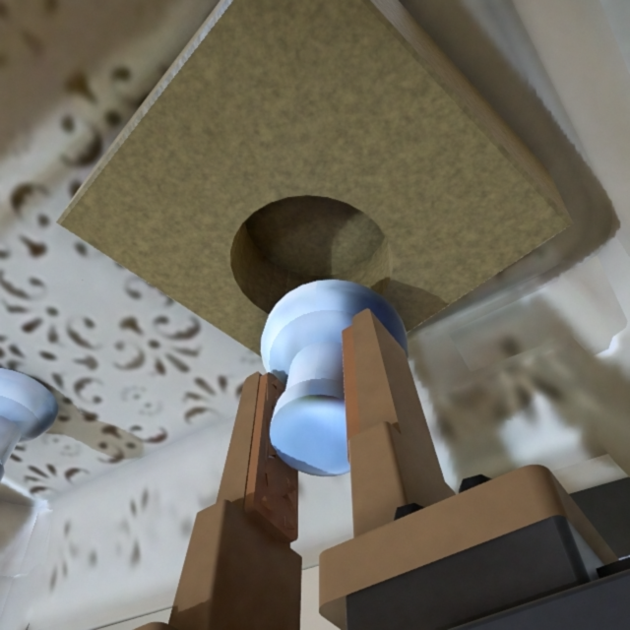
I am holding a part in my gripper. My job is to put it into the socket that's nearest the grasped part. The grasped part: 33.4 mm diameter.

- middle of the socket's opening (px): [311, 266]
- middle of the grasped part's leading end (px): [334, 345]
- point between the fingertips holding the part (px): [322, 366]
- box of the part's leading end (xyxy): [264, 280, 407, 403]
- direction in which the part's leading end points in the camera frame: [0.10, -0.47, 0.88]
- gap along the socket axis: 12 mm
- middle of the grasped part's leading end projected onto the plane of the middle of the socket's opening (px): [336, 311]
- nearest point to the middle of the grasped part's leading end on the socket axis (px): [307, 298]
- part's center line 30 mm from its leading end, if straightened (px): [329, 453]

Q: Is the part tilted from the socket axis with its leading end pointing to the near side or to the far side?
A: far side

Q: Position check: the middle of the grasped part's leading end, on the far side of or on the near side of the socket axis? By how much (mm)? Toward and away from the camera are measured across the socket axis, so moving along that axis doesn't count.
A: far side, 14 mm

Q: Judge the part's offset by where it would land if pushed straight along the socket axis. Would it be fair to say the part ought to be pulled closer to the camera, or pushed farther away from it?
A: pulled

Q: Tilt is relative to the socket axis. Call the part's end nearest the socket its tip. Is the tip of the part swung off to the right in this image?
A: Yes.

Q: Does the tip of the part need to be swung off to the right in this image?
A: No.
